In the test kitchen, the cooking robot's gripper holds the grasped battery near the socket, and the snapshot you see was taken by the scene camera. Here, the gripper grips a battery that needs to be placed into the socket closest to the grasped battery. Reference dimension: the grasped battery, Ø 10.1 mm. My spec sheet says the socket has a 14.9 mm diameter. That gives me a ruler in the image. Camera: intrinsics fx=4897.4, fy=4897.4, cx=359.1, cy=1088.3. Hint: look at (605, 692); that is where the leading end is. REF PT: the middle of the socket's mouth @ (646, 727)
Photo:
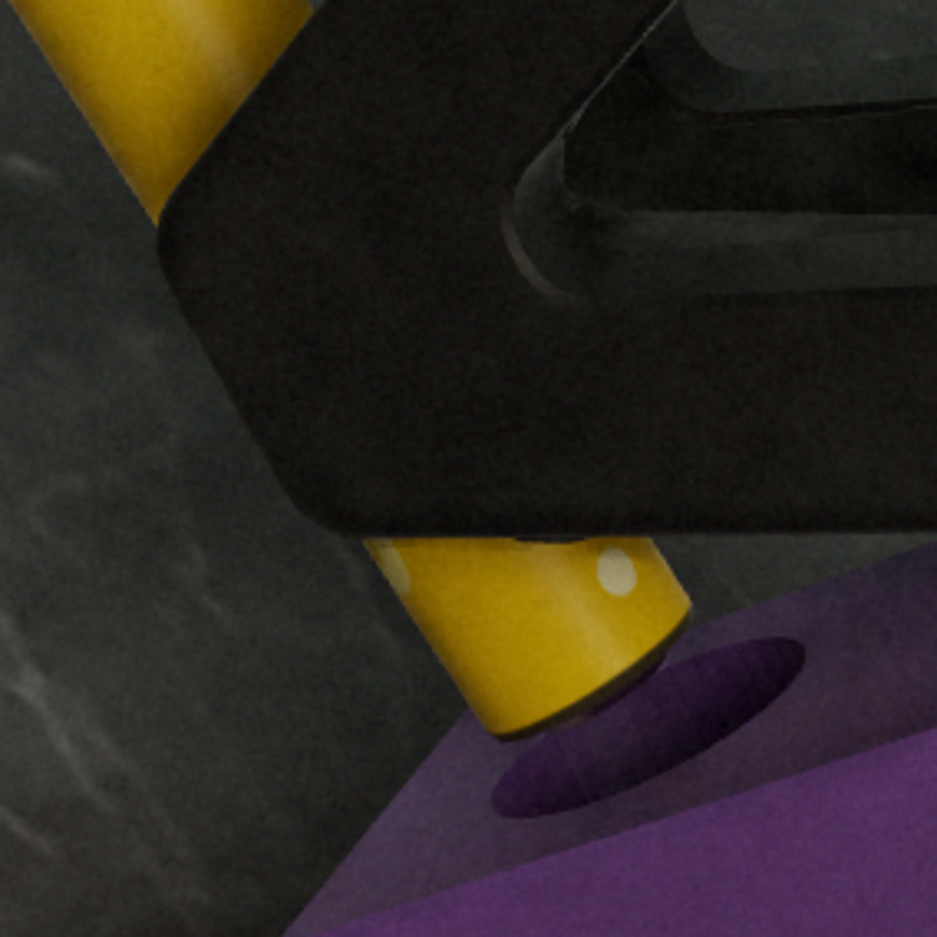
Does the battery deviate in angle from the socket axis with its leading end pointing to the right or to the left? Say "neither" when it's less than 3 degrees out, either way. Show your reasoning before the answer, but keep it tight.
Leading end at (605, 692)
30 mm back along its center line: (211, 81)
If it were straight, that would be at (275, 47)
The difference has a component of 73.8 px to the left
At about 24.93 px/mm, that's 73.8 / 24.93 = 3.0 mm
Its rear end leans asin(3.0 / 30) = 6° that way, so its leading end points to the right
=> right

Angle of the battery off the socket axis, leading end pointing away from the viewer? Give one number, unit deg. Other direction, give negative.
-3

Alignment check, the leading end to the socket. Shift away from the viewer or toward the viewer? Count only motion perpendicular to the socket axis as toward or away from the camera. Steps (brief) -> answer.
Leading end at (605, 692), socket at (646, 727)
Gap along the axis ≈ 3.1 mm
Pushed straight in, it lands at (637, 755)
Its miss has a component of 20.6 px toward the viewer
Scale that way ≈ 6.38 px/mm
Offset = 20.6 / 6.38 = 3.2 mm
=> away

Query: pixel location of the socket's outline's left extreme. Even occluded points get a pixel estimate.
(490, 807)

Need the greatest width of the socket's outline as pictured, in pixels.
350 px

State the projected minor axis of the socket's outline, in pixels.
94 px

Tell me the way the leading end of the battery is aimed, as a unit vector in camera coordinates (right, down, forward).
[0.54, 0.80, 0.24]

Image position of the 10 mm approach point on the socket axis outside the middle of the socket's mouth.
(542, 522)

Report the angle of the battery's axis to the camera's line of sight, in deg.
78 degrees
